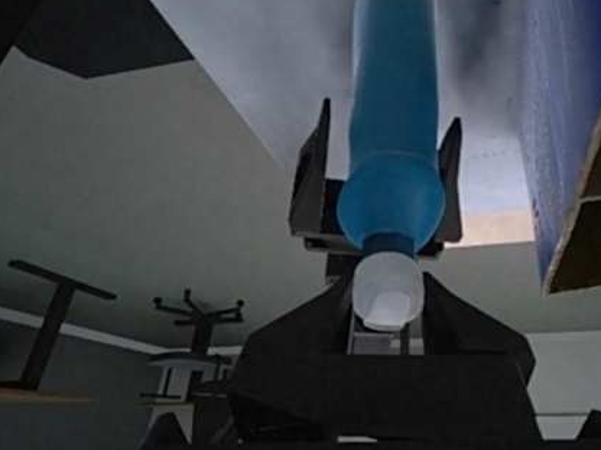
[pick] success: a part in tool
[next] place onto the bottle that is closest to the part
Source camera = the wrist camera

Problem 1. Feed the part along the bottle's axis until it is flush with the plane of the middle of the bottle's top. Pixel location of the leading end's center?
(388, 264)
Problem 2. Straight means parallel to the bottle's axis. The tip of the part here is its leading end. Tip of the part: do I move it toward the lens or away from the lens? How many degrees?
Toward the lens, 26°
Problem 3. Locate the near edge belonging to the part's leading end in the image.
(389, 252)
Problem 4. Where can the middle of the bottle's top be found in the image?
(389, 264)
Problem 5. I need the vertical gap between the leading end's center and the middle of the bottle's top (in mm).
7.6 mm
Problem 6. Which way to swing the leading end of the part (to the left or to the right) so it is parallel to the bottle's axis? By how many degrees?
0°
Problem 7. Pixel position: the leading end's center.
(388, 279)
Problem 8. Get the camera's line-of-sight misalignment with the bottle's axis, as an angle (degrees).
66°
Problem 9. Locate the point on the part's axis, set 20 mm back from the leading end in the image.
(388, 311)
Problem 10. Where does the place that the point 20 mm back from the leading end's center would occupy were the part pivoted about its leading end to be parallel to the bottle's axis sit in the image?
(387, 321)
